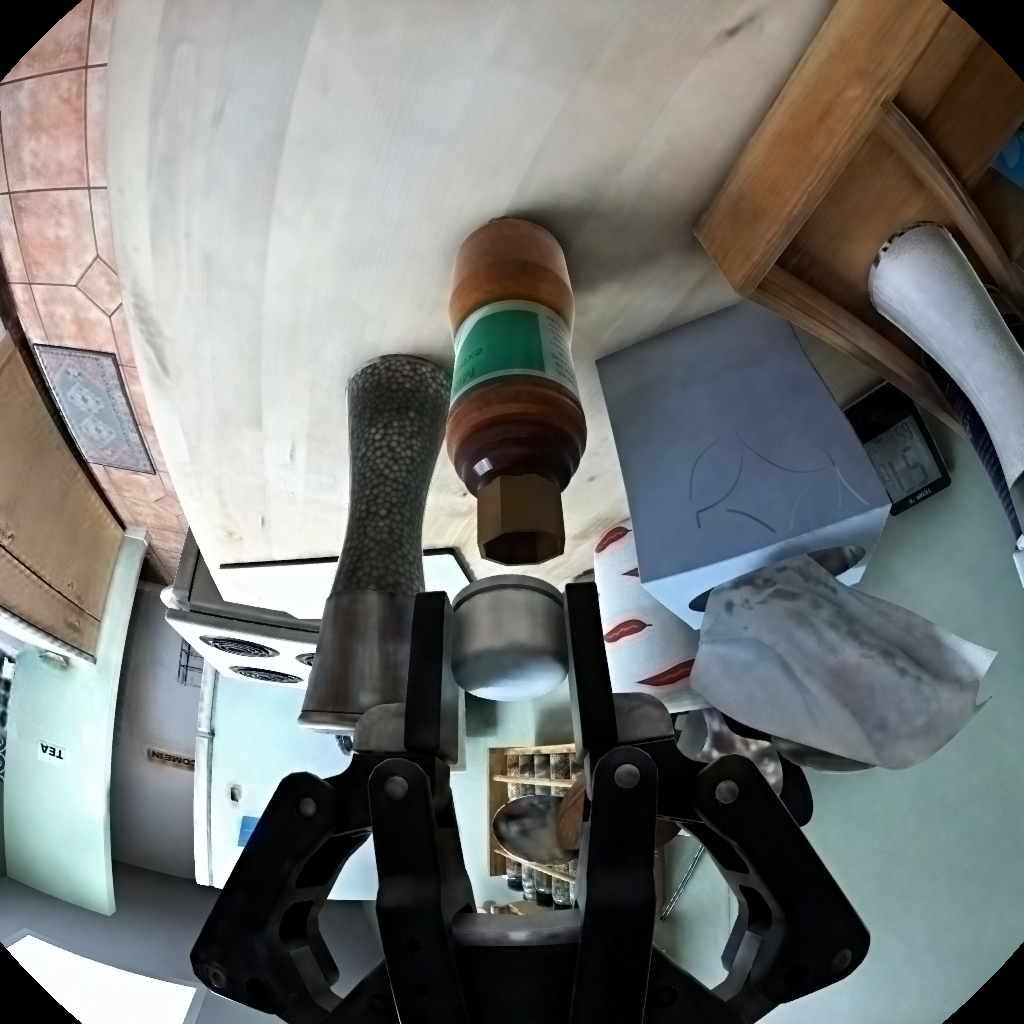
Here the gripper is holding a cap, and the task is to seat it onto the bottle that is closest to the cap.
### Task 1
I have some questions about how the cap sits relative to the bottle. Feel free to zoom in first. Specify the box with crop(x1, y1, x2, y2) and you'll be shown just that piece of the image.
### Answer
crop(400, 450, 660, 710)
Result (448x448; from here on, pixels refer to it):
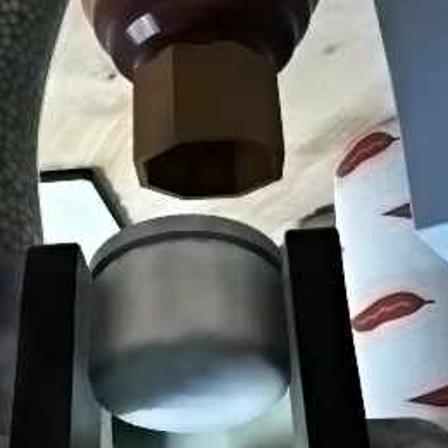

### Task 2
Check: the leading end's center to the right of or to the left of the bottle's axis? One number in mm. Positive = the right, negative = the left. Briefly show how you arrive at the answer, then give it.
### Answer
Leading end at (187, 278), bottle at (210, 170)
Gap along the axis ≈ 16.8 mm
Pushed straight on, it lands at (183, 177)
Its miss has a component of 26.6 px to the left
Scale that way ≈ 6.38 px/mm
Offset = 26.6 / 6.38 = 4.2 mm
=> -4.2

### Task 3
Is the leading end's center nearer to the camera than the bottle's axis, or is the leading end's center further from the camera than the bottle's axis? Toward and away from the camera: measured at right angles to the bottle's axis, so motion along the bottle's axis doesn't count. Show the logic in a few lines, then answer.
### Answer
Leading end at (187, 278), bottle at (210, 170)
Gap along the axis ≈ 16.8 mm
Pushed straight on, it lands at (183, 177)
Its miss has a component of 5.1 px further from the camera
Scale that way ≈ 2.66 px/mm
Offset = 5.1 / 2.66 = 1.9 mm
=> Further

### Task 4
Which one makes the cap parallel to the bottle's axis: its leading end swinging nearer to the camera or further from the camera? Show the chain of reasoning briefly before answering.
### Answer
If it were straight, the cap would be seen about 73° from end-on
It's seen about 53° from end-on
Its rear end leans 73 - 53 = 20° nearer to the camera, so its leading end points further from the camera
=> Nearer

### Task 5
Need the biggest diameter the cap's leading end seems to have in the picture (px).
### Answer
200 px

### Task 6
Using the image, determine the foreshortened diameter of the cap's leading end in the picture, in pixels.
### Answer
120 px

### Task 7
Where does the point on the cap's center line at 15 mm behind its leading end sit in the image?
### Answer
(189, 364)

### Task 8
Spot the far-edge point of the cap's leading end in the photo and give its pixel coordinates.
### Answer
(191, 333)

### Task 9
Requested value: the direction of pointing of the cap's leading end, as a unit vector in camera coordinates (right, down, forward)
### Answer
[-0.03, -0.65, 0.76]

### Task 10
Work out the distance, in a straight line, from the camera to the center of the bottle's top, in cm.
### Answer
12.4 cm

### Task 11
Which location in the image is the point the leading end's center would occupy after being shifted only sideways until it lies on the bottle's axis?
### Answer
(215, 273)
